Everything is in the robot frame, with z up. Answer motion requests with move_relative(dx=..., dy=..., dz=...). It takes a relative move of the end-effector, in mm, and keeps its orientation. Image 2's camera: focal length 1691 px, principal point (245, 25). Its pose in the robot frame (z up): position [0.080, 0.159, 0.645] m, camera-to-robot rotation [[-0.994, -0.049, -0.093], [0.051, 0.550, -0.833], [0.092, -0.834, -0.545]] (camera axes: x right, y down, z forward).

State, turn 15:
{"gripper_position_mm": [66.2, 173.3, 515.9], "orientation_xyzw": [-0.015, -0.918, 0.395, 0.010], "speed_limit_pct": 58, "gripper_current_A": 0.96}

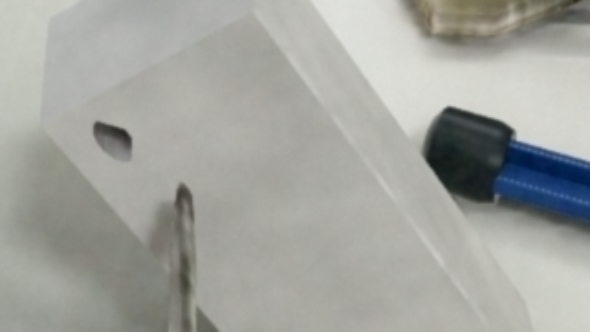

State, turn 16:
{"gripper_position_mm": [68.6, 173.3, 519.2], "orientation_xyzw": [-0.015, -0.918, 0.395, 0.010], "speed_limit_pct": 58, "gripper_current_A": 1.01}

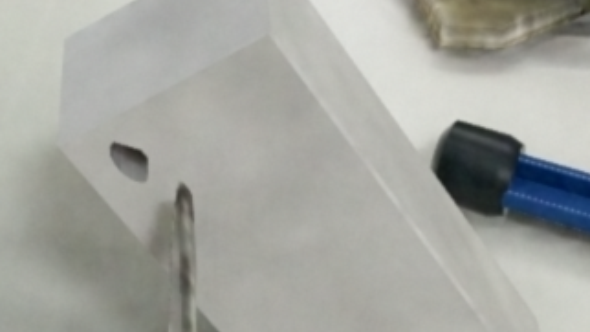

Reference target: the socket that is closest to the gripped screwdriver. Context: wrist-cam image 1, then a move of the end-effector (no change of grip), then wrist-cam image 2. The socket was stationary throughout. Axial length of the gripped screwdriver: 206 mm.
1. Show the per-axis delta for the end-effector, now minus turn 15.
[2.4, 0.0, 3.3]
